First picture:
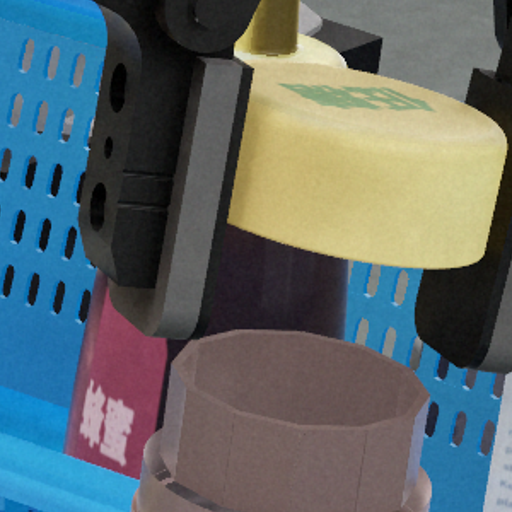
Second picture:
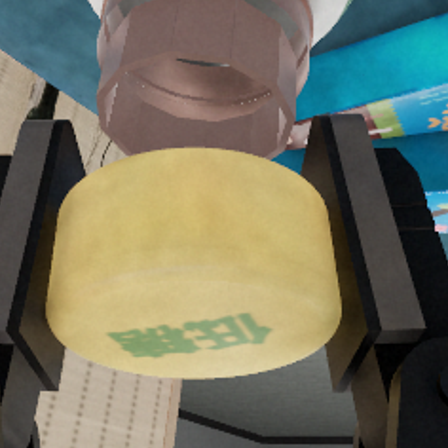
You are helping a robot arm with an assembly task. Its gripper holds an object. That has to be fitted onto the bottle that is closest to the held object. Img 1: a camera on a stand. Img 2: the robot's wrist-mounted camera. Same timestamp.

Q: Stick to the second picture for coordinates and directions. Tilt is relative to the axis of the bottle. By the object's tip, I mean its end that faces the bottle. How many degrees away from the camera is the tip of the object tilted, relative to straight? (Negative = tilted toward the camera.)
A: 5°

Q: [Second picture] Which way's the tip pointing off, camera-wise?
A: Away from the camera.

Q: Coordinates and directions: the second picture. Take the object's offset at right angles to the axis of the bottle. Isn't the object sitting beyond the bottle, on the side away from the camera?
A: No

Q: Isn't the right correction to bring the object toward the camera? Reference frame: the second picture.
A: No

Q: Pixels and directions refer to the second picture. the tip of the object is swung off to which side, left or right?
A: left

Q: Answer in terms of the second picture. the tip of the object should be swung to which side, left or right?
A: right

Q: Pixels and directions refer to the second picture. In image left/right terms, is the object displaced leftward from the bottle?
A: No

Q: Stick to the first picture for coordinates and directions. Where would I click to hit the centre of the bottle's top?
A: [301, 378]

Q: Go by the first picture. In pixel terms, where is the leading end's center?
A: [334, 220]

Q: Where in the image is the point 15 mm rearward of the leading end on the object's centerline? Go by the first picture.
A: [358, 112]

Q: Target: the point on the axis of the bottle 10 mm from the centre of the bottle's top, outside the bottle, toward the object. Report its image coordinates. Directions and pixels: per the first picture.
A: [311, 309]

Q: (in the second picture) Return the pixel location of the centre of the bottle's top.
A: [193, 124]

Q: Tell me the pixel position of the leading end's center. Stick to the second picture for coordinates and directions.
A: [192, 232]

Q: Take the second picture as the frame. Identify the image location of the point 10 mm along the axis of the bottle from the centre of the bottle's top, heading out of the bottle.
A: [186, 172]

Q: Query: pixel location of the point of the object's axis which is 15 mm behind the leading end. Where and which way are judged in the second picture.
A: [192, 324]

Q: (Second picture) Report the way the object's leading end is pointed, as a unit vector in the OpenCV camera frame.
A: [0.01, -0.83, 0.55]

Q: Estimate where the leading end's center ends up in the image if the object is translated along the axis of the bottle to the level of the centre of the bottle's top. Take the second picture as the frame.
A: [205, 118]

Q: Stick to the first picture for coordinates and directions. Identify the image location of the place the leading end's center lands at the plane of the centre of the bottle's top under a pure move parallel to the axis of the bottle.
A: [311, 373]
